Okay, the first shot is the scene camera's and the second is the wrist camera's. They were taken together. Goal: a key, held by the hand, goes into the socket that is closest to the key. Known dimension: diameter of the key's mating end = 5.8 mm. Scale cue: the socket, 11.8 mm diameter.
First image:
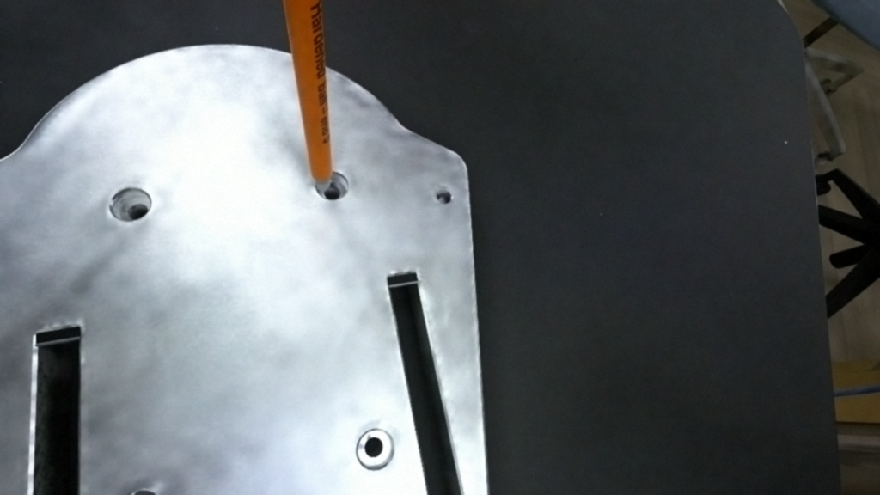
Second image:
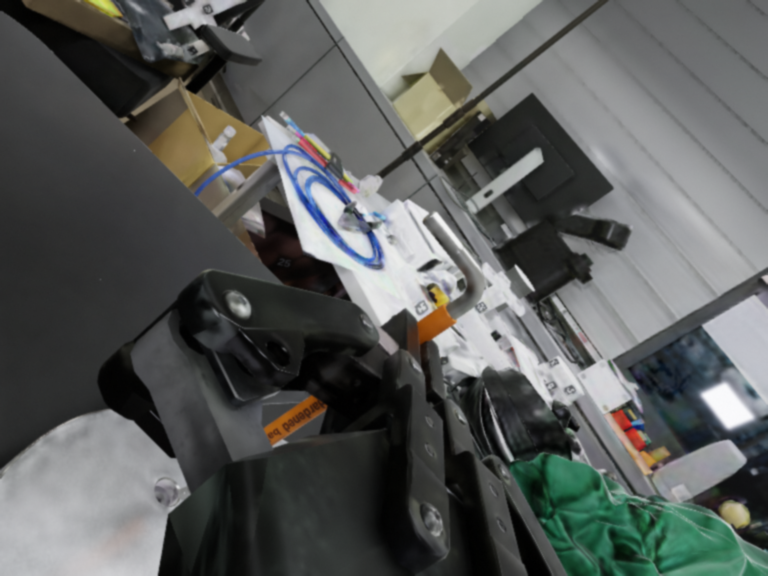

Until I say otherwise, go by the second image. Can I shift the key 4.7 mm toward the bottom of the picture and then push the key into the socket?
No. That move goes the wrong way. Swing the key's back end 2 degrees further from the camera, pivoting on its leading end. Shift the key 4.7 mm toward the top of the picture. Then guide it straight in.
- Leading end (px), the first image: [323, 186]
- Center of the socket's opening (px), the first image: [332, 185]
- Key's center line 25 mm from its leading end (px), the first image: [319, 151]
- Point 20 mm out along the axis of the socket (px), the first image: [332, 160]
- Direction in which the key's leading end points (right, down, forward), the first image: [-0.19, 0.35, 0.92]
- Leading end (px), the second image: [182, 495]
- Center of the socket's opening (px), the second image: [167, 491]
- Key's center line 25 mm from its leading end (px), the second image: [221, 468]
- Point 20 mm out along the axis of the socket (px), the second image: [199, 469]
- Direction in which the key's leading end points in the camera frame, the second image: [-0.76, 0.56, 0.32]
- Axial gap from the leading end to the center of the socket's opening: 5.4 mm
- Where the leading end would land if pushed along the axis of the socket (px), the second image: [173, 501]
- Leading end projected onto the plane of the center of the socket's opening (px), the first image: [323, 192]
